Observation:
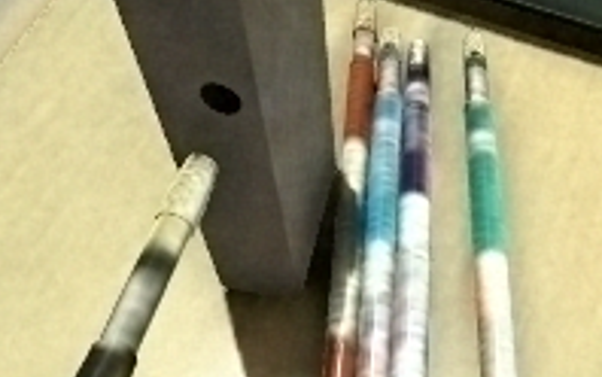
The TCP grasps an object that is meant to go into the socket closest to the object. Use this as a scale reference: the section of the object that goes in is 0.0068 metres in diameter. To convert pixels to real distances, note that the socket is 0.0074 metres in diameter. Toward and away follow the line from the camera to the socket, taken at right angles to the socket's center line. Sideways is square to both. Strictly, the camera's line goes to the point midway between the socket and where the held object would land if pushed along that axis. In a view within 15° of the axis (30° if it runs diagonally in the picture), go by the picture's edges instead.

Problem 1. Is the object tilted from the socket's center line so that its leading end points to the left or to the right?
Right
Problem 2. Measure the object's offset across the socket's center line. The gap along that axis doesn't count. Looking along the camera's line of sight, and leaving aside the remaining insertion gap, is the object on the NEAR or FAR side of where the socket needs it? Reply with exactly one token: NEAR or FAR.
FAR
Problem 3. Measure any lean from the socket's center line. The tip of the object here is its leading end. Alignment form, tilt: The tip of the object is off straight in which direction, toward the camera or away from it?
The tip is off straight by 6° away from the camera.
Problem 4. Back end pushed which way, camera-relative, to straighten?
Away from the camera.
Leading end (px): [203, 163]
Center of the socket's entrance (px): [220, 99]
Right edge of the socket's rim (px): [241, 108]
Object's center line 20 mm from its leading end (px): [164, 246]
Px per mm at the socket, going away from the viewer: 3.6
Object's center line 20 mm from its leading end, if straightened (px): [170, 255]
